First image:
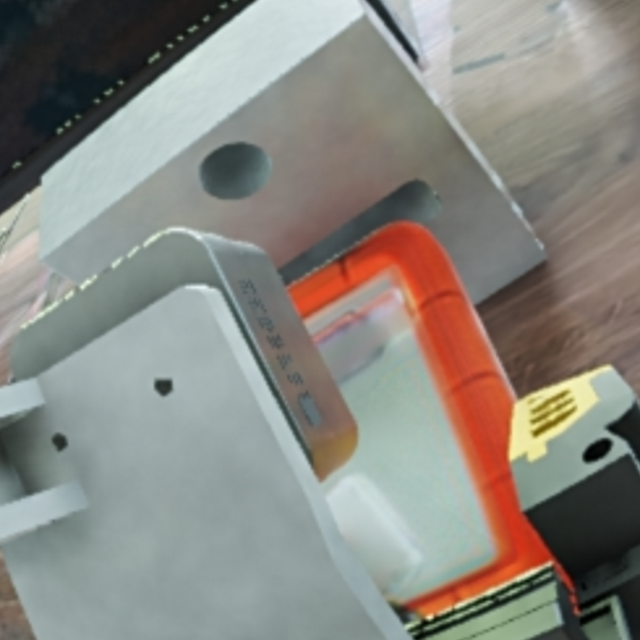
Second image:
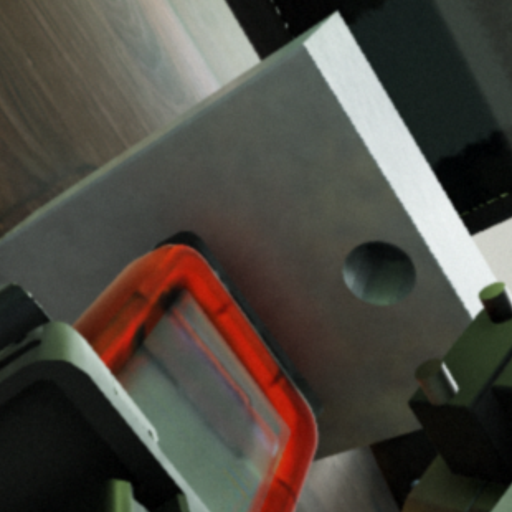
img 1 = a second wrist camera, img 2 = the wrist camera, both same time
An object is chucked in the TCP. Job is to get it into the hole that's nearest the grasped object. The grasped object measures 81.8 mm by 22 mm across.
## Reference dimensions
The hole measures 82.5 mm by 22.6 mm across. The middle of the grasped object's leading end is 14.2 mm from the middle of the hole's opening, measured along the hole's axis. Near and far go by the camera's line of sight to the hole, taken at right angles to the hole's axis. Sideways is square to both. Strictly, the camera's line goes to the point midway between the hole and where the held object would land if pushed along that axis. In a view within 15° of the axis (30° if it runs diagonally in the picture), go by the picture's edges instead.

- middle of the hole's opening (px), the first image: [335, 257]
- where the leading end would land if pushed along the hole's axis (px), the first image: [311, 252]
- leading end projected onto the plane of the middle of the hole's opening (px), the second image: [250, 316]
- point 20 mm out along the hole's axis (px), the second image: [218, 371]
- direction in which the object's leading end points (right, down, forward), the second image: [0.26, -0.51, 0.82]
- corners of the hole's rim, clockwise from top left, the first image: [225, 303], [418, 173], [447, 207], [263, 327]
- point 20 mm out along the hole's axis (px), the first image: [351, 300]
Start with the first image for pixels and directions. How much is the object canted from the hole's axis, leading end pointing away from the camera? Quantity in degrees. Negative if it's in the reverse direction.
0
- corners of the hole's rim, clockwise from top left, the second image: [141, 252], [191, 225], [329, 412], [279, 429]
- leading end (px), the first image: [321, 283]
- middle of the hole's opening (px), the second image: [238, 335]
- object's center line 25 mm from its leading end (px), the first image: [341, 343]
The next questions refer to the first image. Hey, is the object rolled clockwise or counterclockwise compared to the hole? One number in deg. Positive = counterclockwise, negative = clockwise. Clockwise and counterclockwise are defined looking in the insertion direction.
-1
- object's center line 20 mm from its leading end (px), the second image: [214, 379]
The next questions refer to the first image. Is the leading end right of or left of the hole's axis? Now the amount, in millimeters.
7 mm left
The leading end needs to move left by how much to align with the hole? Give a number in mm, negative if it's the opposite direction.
-7
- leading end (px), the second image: [236, 340]
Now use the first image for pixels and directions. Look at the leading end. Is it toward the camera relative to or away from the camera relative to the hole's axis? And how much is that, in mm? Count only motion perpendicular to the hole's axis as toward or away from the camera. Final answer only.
6 mm toward
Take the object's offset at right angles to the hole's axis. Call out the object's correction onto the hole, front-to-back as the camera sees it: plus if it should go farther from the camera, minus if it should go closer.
+6 mm
